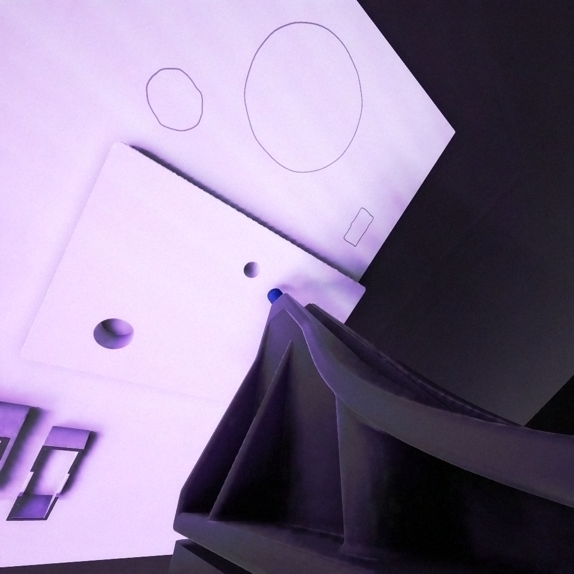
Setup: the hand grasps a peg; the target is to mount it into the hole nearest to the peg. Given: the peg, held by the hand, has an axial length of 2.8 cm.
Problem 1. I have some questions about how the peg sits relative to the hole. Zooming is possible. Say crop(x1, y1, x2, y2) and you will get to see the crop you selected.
crop(210, 240, 310, 340)
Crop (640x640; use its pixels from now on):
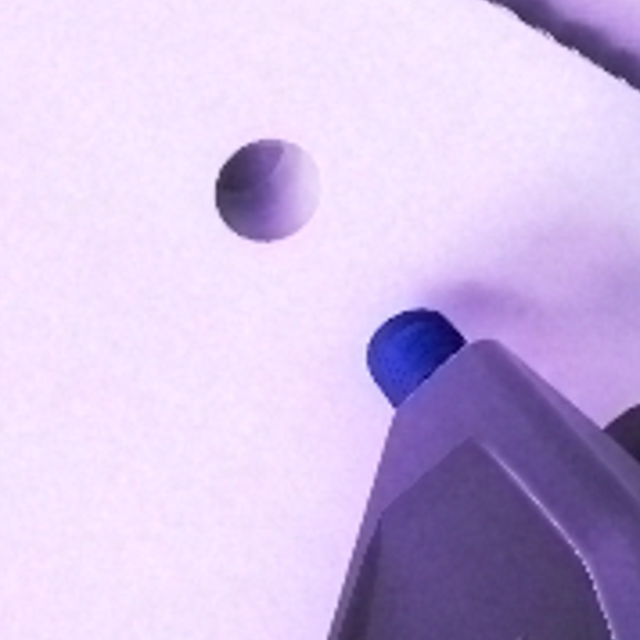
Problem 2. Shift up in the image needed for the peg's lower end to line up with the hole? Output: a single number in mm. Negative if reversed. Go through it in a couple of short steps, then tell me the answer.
Leading end at (410, 349), hole at (269, 191)
Gap along the axis ≈ 9.8 mm
Pushed straight in, it lands at (377, 306)
Its miss has a component of 127.6 px down in the image
Scale that way ≈ 10.94 px/mm
Offset = 127.6 / 10.94 = 11.7 mm
Answer: 11.7
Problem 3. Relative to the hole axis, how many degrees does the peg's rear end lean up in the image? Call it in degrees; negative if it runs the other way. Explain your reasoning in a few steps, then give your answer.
Leading end at (410, 349)
10 mm back along its center line: (450, 400)
If it were straight, that would be at (449, 399)
The difference has a component of 1.3 px down in the image
At about 11.6 px/mm, that's 1.3 / 11.6 = 0.1 mm
Its rear end leans asin(0.1 / 10) = 1° that way, so its leading end points up in the image
Answer: -1
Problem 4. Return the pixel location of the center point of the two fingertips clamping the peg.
(527, 403)
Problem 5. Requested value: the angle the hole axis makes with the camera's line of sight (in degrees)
22°
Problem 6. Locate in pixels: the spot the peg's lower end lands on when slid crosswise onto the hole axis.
(298, 230)
